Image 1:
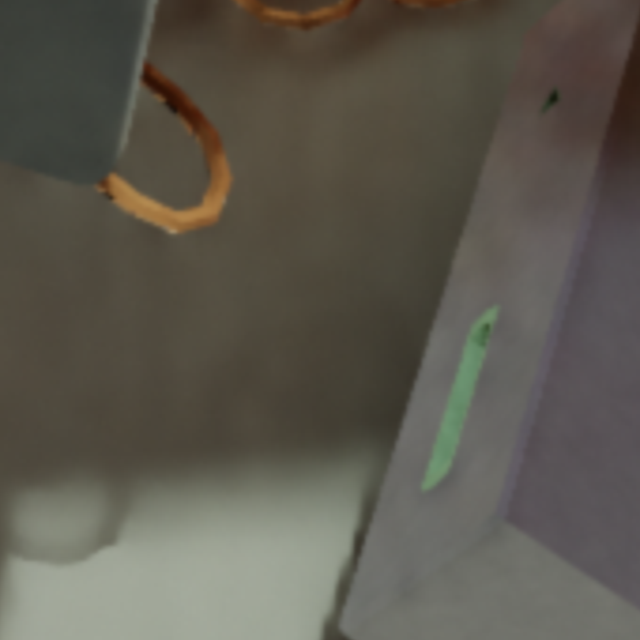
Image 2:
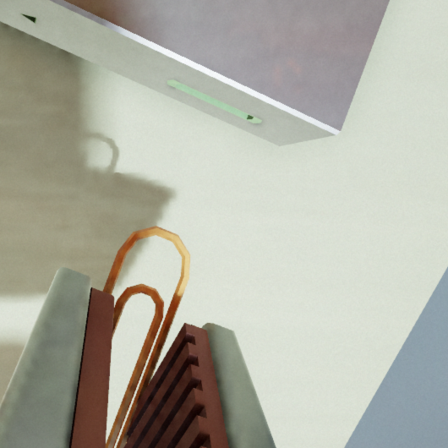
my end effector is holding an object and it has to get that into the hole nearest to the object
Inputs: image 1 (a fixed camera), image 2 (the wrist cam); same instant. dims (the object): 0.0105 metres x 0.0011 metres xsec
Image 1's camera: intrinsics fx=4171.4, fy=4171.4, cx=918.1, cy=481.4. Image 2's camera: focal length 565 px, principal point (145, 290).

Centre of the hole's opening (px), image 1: (460, 397)
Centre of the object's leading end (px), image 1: (223, 204)
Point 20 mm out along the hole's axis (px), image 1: (181, 209)
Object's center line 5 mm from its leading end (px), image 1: (155, 150)
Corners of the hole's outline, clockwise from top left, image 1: (470, 334), (493, 317), (449, 461), (426, 479)
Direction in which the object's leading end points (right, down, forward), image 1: [0.69, 0.58, 0.43]
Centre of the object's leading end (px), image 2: (167, 230)
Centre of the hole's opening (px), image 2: (215, 102)
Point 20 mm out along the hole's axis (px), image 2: (164, 242)
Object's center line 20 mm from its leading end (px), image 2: (114, 370)
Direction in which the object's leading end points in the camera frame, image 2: [0.35, -0.94, 0.01]
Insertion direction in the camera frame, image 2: [0.34, -0.94, -0.06]
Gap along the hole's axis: 18.3 mm
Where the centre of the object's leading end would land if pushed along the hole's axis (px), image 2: (214, 98)
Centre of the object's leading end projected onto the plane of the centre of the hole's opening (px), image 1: (477, 377)

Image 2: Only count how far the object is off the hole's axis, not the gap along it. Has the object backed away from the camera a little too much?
No

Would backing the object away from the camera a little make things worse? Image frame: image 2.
No

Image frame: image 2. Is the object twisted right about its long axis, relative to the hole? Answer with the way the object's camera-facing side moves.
No

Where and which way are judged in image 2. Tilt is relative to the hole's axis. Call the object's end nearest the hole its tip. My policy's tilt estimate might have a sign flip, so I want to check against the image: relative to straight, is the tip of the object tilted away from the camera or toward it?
The tip is tilted away from the camera.

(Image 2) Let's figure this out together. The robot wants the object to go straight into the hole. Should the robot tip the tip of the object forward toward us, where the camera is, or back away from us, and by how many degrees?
Forward toward us, 4 degrees.

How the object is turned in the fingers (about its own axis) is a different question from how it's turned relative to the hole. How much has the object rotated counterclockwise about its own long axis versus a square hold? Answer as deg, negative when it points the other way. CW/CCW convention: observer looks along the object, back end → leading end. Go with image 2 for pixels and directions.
0
